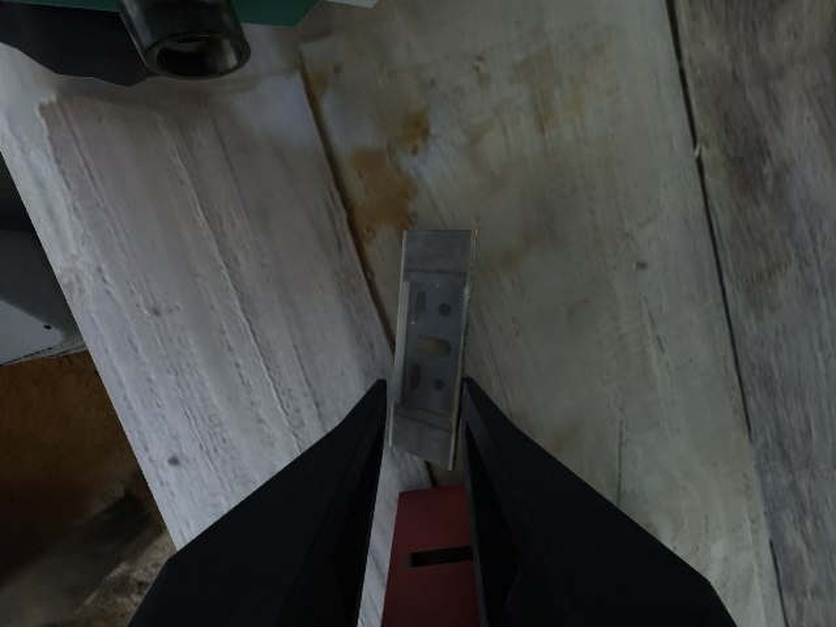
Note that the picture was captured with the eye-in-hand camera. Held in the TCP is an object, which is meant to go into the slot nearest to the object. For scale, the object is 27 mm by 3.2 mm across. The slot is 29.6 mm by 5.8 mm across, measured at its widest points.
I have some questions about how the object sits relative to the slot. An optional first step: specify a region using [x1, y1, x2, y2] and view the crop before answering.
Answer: [200, 157, 670, 627]
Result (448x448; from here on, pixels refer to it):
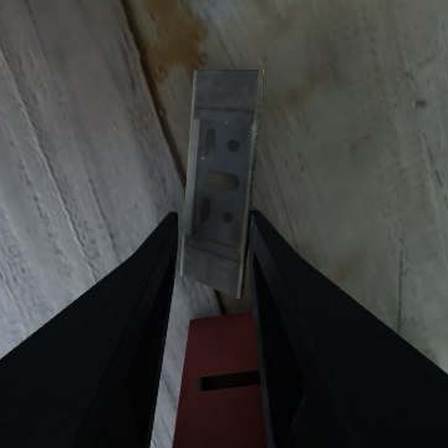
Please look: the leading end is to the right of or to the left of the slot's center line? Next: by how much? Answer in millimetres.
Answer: 4.7 mm left
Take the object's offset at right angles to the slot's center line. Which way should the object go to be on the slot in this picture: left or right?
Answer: right
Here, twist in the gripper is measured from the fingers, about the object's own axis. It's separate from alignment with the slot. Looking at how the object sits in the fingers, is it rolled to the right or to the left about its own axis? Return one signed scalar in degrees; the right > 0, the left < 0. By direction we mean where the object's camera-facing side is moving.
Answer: -29.1
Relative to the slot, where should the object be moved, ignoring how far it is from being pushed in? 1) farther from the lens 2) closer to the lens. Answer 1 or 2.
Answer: 2
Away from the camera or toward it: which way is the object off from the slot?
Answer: away
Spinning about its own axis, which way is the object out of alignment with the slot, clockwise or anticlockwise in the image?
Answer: It's out clockwise.
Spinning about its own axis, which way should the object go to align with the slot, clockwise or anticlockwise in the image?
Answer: It should go anticlockwise.
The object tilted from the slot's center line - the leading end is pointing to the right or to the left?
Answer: Left
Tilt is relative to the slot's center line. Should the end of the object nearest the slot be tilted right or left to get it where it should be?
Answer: right
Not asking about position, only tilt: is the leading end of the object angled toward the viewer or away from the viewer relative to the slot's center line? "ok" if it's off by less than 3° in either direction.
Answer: ok
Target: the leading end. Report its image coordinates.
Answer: (210, 284)
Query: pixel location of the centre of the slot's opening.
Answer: (240, 379)
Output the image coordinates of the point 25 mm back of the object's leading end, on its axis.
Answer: (215, 223)
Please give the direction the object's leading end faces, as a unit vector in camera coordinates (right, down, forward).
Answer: [-0.08, 0.99, 0.13]
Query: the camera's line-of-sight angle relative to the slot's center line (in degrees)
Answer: 45.5
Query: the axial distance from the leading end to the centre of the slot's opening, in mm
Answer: 31.3
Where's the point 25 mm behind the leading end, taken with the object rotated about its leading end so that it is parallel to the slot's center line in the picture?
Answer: (198, 224)
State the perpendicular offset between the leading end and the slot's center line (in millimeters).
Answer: 12.7
